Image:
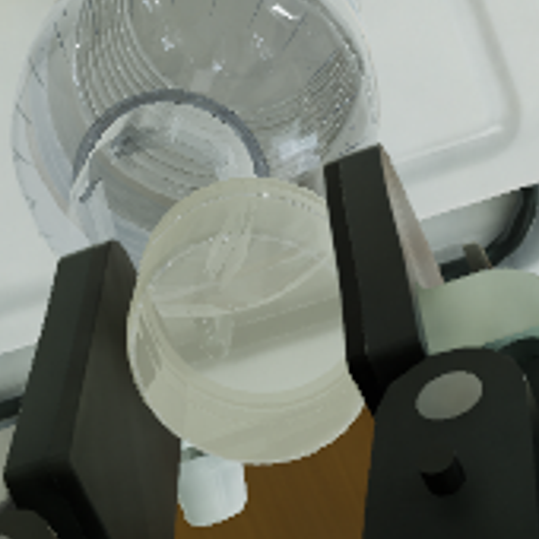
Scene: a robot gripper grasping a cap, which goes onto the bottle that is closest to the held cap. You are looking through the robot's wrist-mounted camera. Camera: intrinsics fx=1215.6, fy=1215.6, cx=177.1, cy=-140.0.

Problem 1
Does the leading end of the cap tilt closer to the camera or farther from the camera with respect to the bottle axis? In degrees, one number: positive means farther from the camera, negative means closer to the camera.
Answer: -4

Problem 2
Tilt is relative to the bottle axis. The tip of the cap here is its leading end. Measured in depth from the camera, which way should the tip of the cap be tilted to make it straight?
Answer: Away from the camera
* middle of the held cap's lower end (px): (256, 291)
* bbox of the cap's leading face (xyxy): [138, 176, 378, 403]
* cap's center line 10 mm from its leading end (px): (252, 335)
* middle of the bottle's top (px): (160, 215)
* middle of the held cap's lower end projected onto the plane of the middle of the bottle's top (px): (263, 228)

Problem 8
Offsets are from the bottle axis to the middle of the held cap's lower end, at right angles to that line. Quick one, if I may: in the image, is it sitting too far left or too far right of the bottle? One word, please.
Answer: right

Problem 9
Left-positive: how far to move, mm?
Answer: 14 mm
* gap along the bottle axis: 20 mm
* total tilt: 4 degrees
